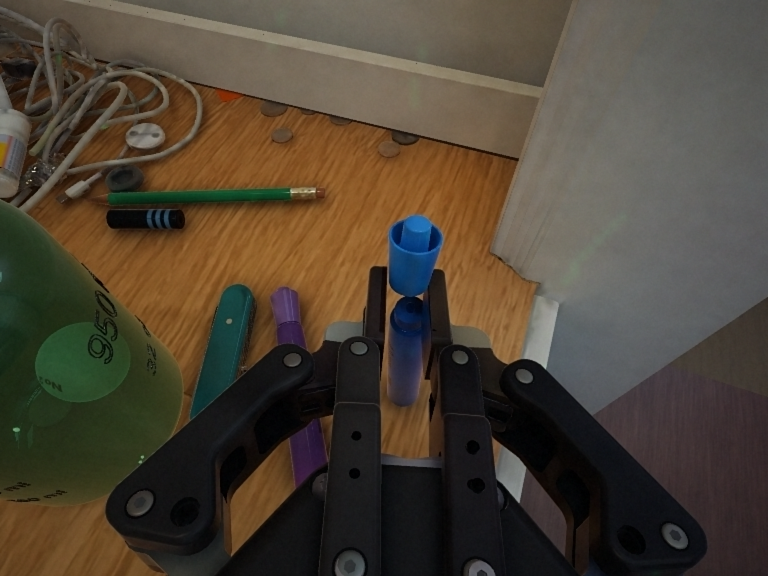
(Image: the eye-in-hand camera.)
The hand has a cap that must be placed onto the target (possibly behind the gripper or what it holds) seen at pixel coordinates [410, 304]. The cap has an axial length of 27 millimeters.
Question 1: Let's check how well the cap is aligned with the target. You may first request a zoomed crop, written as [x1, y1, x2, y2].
[340, 220, 460, 340]
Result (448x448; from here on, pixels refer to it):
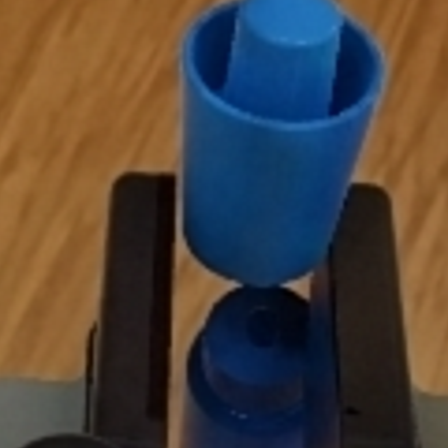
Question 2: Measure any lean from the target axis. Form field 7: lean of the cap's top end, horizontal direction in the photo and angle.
Right, 3°
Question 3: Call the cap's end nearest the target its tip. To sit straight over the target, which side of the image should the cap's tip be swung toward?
Right
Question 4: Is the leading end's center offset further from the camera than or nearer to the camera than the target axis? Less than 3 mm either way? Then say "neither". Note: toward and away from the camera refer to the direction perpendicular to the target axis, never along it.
neither
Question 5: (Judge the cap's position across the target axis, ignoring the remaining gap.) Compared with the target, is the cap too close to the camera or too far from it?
Too far
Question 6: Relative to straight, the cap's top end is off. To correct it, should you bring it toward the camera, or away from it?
toward
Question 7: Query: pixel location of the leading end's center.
(255, 232)
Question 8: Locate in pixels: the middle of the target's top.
(264, 317)
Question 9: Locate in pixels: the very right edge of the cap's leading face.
(330, 241)
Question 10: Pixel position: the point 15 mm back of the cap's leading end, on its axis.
(273, 118)
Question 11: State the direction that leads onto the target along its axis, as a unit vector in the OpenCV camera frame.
[0.00, 0.52, 0.85]
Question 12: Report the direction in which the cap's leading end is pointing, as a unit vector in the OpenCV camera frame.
[-0.07, 0.67, 0.73]
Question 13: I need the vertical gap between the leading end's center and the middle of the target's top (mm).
13
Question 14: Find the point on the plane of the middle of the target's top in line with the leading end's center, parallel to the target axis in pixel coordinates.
(250, 299)
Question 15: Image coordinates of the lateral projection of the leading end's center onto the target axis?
(270, 250)
